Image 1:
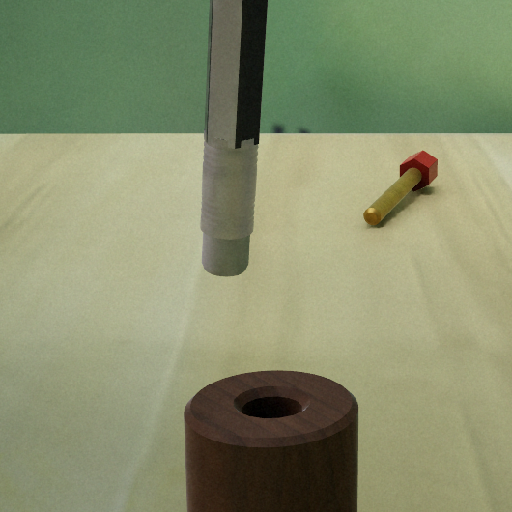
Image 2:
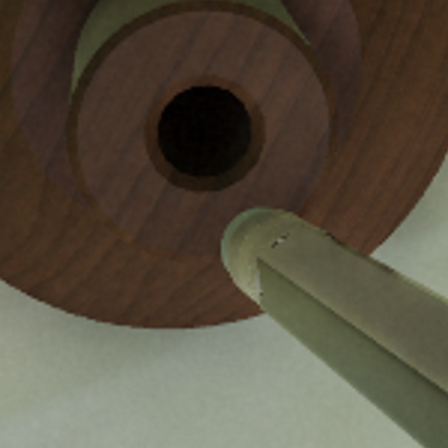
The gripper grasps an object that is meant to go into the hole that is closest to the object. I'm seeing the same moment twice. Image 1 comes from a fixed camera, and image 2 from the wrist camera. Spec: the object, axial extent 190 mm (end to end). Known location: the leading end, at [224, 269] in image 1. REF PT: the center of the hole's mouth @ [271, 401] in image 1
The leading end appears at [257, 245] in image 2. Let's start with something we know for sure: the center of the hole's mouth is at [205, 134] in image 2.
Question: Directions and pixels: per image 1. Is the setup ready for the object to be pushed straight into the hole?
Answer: Not yet. Swing the object's tail end 4° left and 9° farther from the camera, pivoting on its leading end. Move the object 6 mm right and 1 mm farther from the camera. Then push it straight in.
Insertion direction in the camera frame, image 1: [-0.03, 0.96, 0.27]
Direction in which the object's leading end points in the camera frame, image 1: [-0.12, 0.91, 0.40]
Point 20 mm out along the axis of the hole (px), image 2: [216, 180]
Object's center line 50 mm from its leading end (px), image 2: [404, 344]
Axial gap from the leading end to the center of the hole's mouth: 21 mm
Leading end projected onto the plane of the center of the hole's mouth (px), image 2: [241, 189]
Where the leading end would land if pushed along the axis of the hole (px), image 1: [228, 405]

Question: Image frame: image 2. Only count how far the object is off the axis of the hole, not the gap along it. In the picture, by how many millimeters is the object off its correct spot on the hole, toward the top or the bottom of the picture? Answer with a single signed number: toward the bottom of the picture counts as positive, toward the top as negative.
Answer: +6 mm

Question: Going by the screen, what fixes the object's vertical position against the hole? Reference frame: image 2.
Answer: Bring it higher
